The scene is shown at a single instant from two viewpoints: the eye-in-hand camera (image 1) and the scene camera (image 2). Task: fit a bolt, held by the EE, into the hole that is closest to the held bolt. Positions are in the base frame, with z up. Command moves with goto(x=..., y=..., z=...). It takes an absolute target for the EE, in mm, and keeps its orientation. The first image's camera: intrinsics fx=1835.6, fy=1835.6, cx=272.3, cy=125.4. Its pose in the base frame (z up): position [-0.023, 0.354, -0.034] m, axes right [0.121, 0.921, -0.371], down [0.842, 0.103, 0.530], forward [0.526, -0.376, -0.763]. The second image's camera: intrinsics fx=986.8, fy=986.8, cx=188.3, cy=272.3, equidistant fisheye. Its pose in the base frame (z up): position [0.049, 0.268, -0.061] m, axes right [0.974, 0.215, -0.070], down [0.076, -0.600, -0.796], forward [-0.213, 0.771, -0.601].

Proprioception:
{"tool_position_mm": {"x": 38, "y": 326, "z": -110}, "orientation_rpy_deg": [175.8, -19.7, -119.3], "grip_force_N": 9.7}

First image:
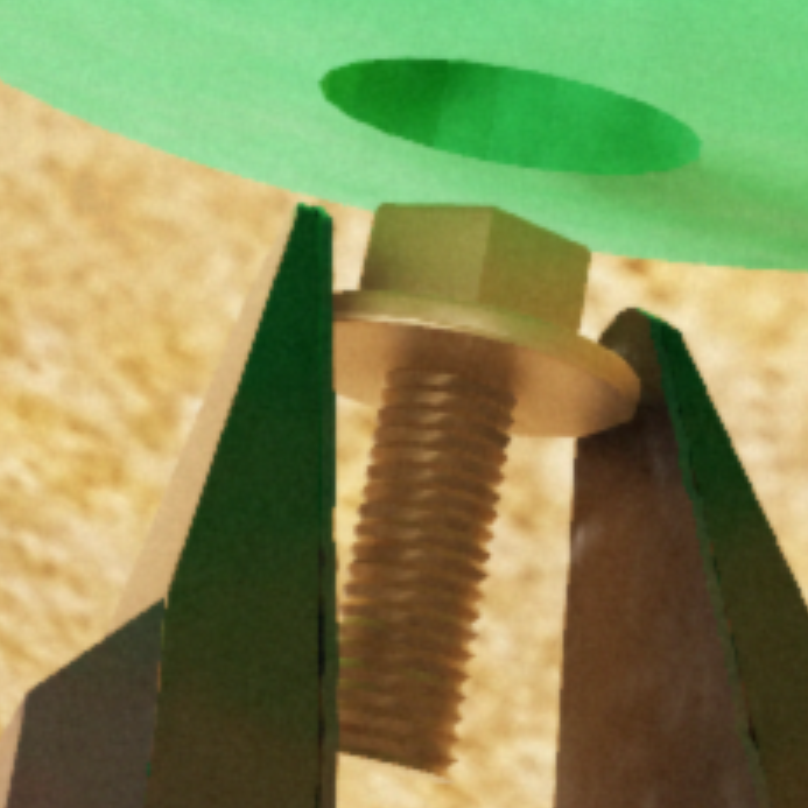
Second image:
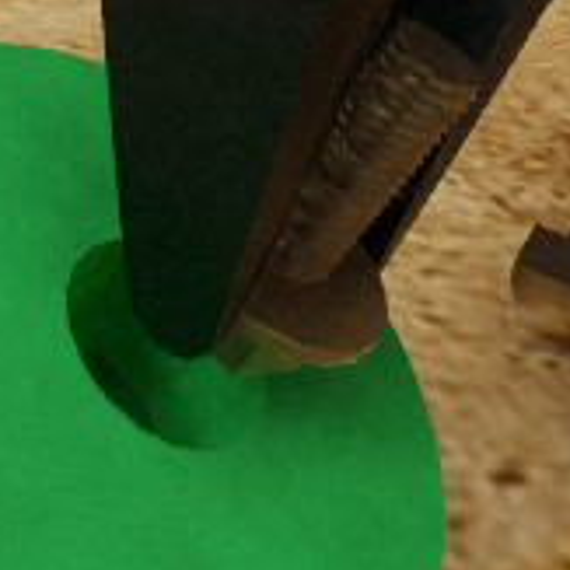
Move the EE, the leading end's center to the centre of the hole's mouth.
goto(x=33, y=327, z=-114)
